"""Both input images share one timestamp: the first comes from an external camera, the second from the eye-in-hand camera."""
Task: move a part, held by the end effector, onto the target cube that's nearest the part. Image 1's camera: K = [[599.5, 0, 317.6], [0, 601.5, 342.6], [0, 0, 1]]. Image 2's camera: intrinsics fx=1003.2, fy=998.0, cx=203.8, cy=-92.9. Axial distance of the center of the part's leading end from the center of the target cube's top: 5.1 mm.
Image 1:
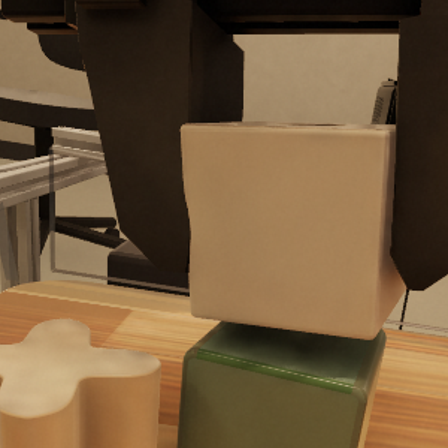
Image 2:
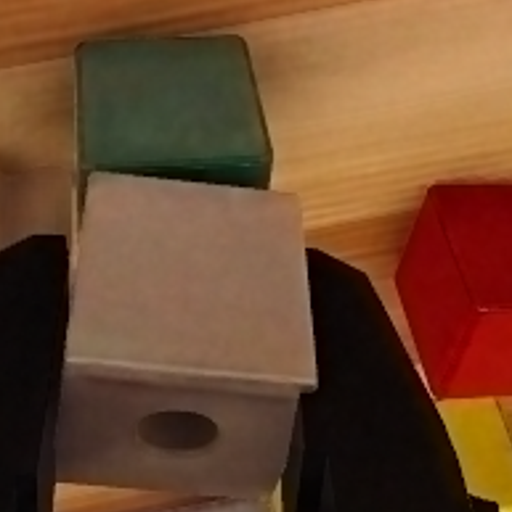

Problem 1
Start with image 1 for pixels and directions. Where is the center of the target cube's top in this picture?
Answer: (296, 336)
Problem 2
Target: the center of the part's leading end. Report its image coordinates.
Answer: (307, 303)
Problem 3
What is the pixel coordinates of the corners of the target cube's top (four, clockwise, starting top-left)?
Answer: (182, 348), (244, 295), (387, 326), (367, 391)
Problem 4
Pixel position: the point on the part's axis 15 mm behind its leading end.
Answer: (308, 215)
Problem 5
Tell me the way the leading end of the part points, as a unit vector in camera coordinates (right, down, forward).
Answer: [-0.02, 0.93, 0.36]
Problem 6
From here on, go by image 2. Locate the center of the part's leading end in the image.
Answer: (181, 243)
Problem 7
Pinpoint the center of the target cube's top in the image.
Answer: (174, 229)
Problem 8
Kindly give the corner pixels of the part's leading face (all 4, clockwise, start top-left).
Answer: (89, 167), (302, 191), (263, 310), (72, 291)
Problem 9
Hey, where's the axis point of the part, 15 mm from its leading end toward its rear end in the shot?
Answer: (178, 335)
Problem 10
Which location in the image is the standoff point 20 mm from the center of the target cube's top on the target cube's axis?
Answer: (189, 348)
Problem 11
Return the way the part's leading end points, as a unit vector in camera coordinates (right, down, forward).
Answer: [0.01, -0.57, 0.82]
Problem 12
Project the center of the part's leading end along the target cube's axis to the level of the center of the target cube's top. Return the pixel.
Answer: (178, 215)
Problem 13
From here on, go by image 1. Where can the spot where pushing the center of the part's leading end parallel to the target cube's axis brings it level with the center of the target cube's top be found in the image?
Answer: (303, 330)
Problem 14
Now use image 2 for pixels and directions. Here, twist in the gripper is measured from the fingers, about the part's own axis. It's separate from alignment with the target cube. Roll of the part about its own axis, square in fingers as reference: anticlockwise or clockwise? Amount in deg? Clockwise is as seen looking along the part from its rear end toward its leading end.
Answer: Clockwise, 6.2°
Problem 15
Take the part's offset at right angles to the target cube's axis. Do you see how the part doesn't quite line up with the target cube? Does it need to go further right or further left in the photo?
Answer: It needs to go further left.
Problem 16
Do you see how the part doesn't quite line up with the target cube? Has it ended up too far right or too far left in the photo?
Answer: It's ended up too far right.
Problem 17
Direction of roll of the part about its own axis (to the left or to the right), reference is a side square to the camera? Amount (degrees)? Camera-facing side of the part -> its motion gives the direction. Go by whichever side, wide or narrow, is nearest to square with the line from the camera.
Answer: Right, 7.1°
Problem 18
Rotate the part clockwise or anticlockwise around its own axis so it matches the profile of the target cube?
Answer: Anticlockwise
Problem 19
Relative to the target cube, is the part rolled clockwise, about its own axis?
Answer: Yes
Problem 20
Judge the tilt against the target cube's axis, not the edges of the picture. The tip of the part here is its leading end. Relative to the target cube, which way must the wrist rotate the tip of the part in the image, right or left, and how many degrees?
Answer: Left, 7.6 degrees
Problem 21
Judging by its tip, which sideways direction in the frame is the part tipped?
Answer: Right
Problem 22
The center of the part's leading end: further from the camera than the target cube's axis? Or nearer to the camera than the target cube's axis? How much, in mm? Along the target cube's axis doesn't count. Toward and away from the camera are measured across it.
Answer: Nearer, 3 mm
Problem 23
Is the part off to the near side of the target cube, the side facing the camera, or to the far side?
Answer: near
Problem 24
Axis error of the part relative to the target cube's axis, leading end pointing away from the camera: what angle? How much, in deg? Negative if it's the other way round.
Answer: 0.6
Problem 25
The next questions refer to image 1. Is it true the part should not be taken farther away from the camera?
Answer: Yes
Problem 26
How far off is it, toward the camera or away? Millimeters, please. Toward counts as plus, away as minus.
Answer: -3 mm
